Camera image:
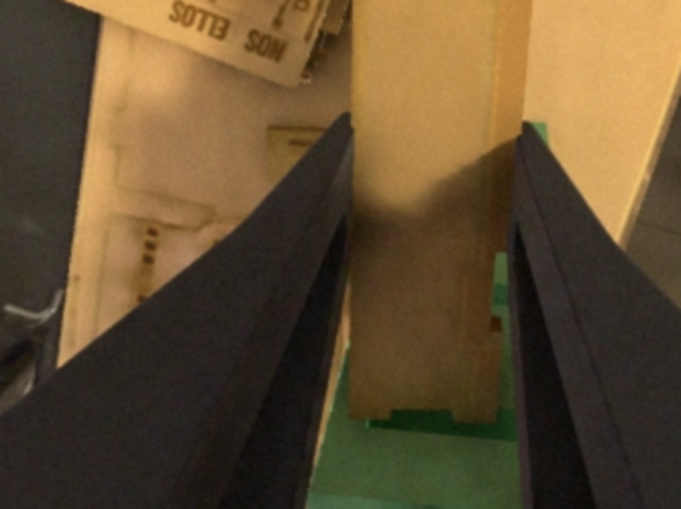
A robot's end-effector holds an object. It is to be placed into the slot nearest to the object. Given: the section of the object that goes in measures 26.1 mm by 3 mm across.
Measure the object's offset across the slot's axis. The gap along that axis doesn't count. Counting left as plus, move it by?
-4.6 mm
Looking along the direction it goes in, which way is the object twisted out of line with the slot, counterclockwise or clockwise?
It's twisted 3° counterclockwise out of line.
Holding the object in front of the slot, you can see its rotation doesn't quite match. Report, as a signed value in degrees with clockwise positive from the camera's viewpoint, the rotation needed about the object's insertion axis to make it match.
+3 degrees
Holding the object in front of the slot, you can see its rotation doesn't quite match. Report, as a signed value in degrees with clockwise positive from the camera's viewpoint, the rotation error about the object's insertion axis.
-3 degrees
